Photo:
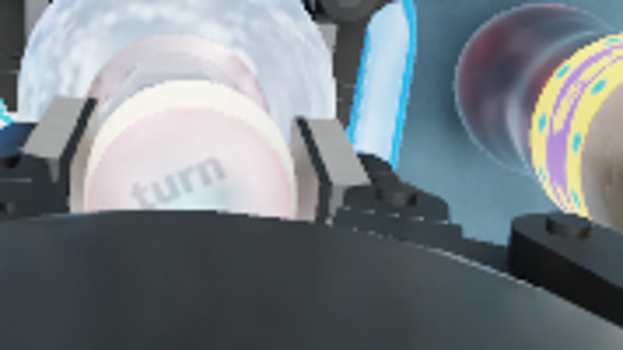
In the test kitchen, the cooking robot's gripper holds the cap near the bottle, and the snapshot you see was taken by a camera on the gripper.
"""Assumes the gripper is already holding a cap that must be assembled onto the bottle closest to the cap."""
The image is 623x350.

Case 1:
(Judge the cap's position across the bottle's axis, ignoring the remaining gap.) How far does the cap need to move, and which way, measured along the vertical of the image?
4.0 mm toward the top
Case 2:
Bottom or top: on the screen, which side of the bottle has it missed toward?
bottom
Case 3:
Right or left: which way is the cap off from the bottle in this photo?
It's off to the right.
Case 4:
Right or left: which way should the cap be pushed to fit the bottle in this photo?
It should be pushed to the left.
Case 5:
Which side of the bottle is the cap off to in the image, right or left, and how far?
Right, 2.2 mm
